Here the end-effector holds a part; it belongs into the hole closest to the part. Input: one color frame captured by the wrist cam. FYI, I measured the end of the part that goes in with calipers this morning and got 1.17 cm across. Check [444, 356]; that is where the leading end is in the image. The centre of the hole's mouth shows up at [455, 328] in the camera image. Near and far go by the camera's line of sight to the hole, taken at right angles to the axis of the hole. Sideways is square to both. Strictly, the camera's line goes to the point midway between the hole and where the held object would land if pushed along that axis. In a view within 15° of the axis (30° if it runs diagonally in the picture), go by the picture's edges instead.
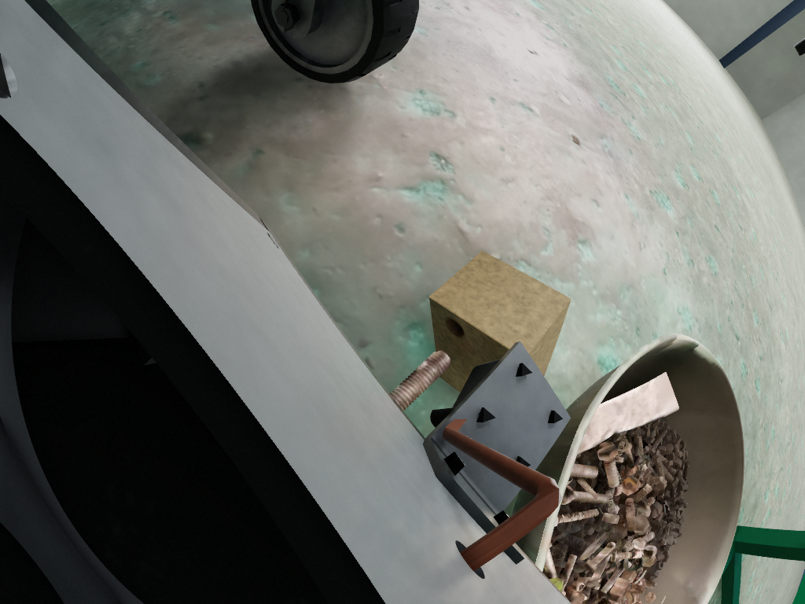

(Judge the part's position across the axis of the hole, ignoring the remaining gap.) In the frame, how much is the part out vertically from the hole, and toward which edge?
7.1 mm, toward the bottom edge

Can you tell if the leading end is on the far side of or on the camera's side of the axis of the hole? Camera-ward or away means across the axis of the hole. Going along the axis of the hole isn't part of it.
Far side

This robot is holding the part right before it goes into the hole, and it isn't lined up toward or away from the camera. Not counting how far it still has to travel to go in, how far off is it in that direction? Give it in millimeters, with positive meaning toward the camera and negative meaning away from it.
-11.4 mm

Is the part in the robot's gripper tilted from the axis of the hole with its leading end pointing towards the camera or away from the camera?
Away

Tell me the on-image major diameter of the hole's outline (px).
24 px

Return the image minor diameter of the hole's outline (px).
10 px

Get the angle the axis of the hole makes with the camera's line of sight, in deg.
64°

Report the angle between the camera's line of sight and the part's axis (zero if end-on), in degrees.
65°

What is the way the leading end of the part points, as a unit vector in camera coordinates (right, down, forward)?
[0.70, -0.57, 0.43]

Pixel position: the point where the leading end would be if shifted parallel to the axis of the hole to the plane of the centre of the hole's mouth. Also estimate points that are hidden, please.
[457, 343]

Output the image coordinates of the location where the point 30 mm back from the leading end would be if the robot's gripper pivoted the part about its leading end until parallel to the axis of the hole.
[405, 394]
